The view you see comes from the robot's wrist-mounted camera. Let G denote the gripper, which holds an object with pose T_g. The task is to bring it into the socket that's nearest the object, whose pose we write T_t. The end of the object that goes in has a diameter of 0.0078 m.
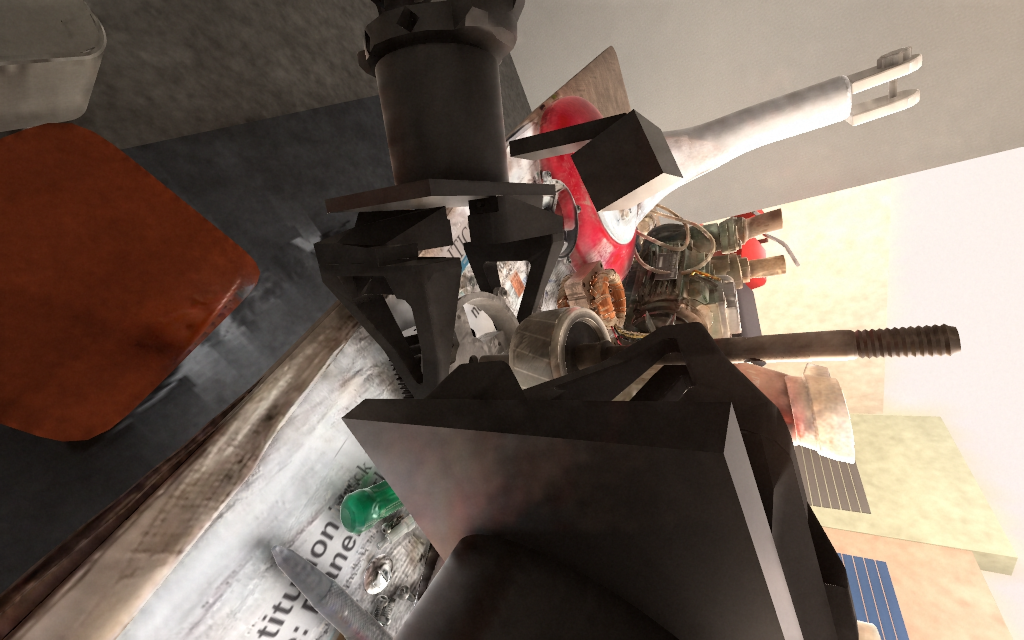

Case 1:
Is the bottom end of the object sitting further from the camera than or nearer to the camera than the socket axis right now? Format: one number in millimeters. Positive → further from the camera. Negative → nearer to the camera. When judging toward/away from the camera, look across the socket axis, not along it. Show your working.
Leading end at (484, 362), socket at (473, 361)
Gap along the axis ≈ 11.0 mm
Pushed straight in, it lands at (469, 363)
Its miss has a component of 4.3 px nearer to the camera
Scale that way ≈ 1.15 px/mm
Offset = 4.3 / 1.15 = 3.7 mm
Answer: -3.7
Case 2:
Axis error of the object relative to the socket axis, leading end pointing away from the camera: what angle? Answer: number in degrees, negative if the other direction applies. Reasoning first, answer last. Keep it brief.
Leading end at (484, 362)
50 mm back along its center line: (555, 358)
If it were straight, that would be at (564, 357)
The difference has a component of 7.7 px nearer to the camera
At about 1.0 px/mm, that's 7.7 / 1.0 = 7.7 mm
Its tail end leans asin(7.7 / 50) = 9° that way, so its leading end points further from the camera
Answer: 9
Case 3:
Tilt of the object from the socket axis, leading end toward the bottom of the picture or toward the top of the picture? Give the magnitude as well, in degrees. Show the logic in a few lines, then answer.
Leading end at (484, 362)
50 mm back along its center line: (555, 358)
If it were straight, that would be at (564, 357)
The difference has a component of 0.9 px toward the bottom of the picture
At about 2.13 px/mm, that's 0.9 / 2.13 = 0.4 mm
Its tail end leans asin(0.4 / 50) = 0° that way
Answer: 0 degrees
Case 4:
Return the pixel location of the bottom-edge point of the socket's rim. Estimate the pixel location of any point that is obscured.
(474, 369)
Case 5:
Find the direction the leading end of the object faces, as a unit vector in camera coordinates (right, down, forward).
[-0.71, 0.11, 0.69]
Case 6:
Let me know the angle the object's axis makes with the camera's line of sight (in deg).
41 degrees
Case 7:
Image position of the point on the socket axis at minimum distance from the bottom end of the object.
(488, 361)
